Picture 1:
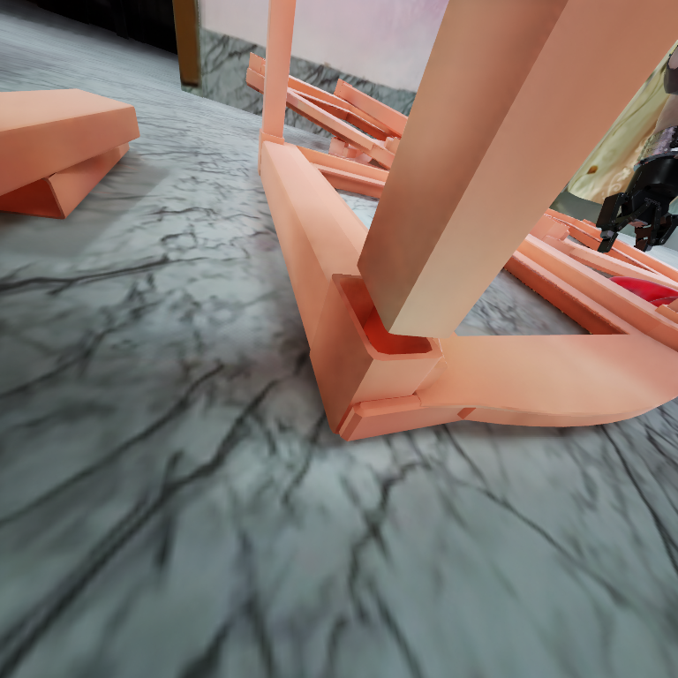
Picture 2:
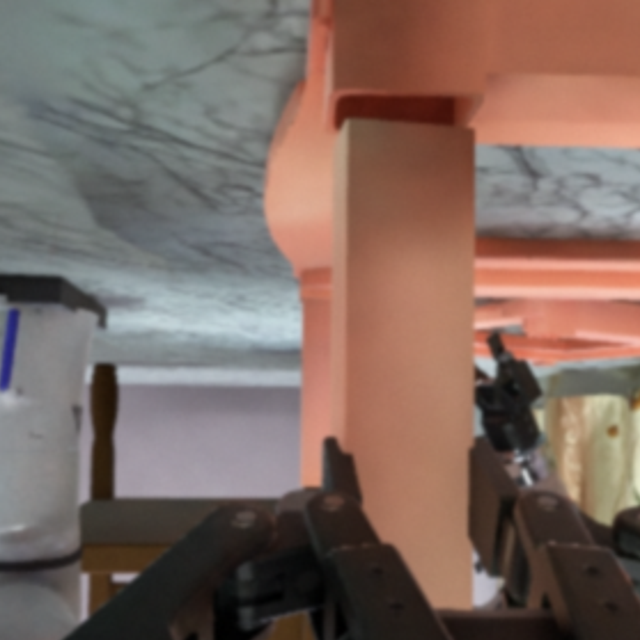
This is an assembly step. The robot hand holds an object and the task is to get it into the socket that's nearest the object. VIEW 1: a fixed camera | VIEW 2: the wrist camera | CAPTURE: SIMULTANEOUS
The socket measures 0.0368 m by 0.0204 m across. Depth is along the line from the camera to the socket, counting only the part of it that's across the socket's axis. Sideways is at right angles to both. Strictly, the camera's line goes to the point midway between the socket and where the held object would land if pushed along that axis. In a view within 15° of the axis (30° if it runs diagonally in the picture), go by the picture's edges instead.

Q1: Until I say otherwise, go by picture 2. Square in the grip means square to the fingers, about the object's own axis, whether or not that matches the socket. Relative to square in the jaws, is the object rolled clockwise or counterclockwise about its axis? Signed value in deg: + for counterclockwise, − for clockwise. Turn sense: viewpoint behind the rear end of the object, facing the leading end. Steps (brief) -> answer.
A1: Across its leading end, its midline runs from (338, 134) to (462, 144)
Square in the fingers, that would run from (337, 138) to (465, 140)
So it's rolled about 7° clockwise
=> -7
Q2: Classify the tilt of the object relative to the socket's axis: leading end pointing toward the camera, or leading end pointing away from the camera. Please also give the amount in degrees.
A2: 0°
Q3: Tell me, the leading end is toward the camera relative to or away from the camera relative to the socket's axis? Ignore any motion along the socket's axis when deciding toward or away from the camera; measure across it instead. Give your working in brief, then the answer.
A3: Picture 2: leading end at (401, 139), socket at (400, 114)
Picture 1: leading end at (397, 296), socket at (381, 310)
Let g be the gap along the axis, d the offset away from picture 2's camera, and s the offset to the right in picture 2
s ≈ 0.3 mm
In picture 2 it looks 6.4 mm out along the axis: 0.89 g + 0.45 d = 6.4
In picture 1 it looks 2.6 mm across the axis (right is positive): 0.65 d - 0.76 s = 2.6
Solving: g = 5.0 mm, d = 4.4 mm
=> Away
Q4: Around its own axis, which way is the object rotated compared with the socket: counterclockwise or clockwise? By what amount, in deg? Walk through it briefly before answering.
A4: Across its leading end, its midline runs from (338, 134) to (462, 144)
Matched to the socket, that would run from (337, 138) to (465, 141)
So it's rolled about 7° clockwise
=> Clockwise, 7°
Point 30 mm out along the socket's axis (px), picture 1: (428, 212)
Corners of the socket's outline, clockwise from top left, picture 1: (335, 276), (385, 280), (437, 353), (375, 355)
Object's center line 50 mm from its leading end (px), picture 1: (510, 75)
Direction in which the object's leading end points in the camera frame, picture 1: [-0.27, 0.71, 0.65]
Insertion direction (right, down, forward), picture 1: [-0.27, 0.71, 0.65]
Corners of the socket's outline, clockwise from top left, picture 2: (336, 93), (479, 96), (456, 133), (330, 130)
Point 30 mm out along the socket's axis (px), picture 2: (399, 223)
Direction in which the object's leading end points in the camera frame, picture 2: [0.01, -1.00, 0.02]
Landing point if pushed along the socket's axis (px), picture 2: (401, 122)
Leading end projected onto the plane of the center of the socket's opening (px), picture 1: (391, 309)
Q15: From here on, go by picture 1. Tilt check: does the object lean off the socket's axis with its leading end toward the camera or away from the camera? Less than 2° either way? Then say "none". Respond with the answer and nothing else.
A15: none
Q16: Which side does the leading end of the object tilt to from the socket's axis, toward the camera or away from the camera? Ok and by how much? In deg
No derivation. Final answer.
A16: 0°
